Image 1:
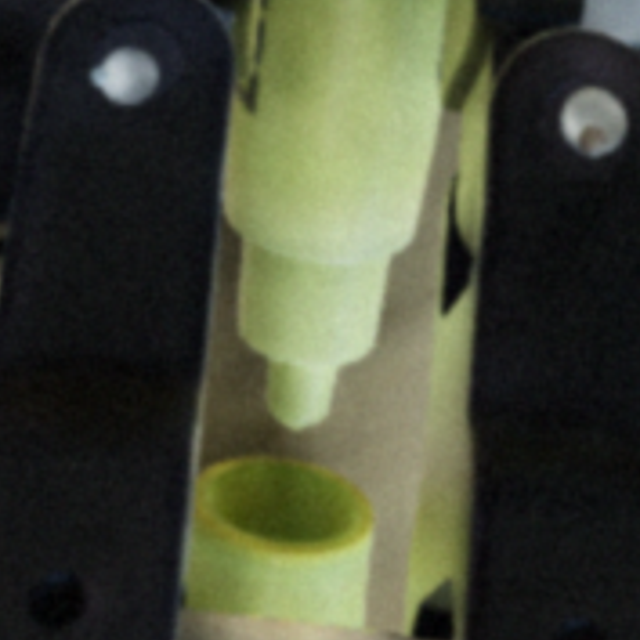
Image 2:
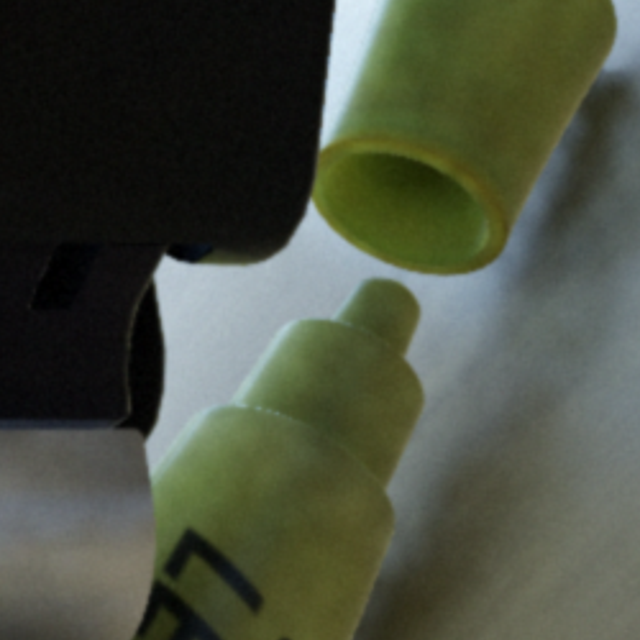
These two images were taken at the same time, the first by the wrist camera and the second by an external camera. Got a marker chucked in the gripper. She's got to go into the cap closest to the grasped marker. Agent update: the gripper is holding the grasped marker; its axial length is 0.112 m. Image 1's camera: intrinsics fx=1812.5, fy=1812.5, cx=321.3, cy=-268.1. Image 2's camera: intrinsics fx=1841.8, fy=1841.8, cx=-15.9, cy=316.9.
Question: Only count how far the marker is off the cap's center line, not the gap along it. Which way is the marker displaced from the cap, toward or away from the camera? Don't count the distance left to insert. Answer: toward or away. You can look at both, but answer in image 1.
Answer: away
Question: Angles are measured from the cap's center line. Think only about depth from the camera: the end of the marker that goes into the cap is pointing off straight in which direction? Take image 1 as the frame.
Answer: Away from the camera
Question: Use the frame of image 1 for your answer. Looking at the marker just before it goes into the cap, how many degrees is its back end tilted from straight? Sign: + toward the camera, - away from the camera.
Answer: +4°
